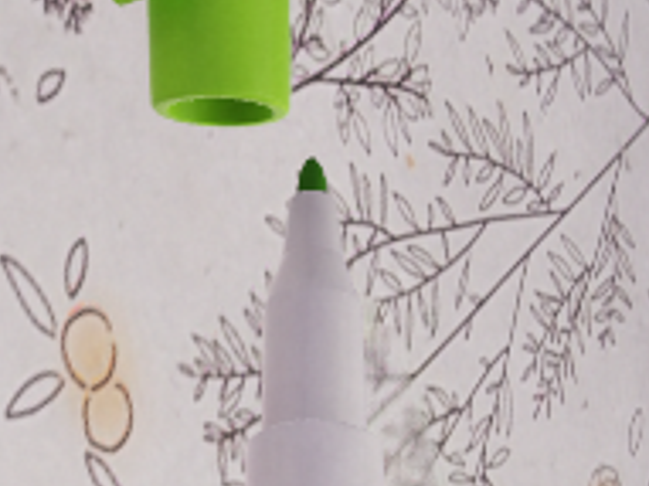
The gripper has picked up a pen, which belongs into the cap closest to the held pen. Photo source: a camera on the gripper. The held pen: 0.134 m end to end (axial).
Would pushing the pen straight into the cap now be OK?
No. Swing the pen's back end 19° away from the camera, pivoting on its leading end. Move the pen 7.1 mm left and 7.9 mm away from the camera. Then guide it straight in.
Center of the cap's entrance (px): [220, 110]
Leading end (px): [312, 158]
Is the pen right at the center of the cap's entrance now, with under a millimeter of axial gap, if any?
No
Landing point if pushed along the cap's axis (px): [311, 88]
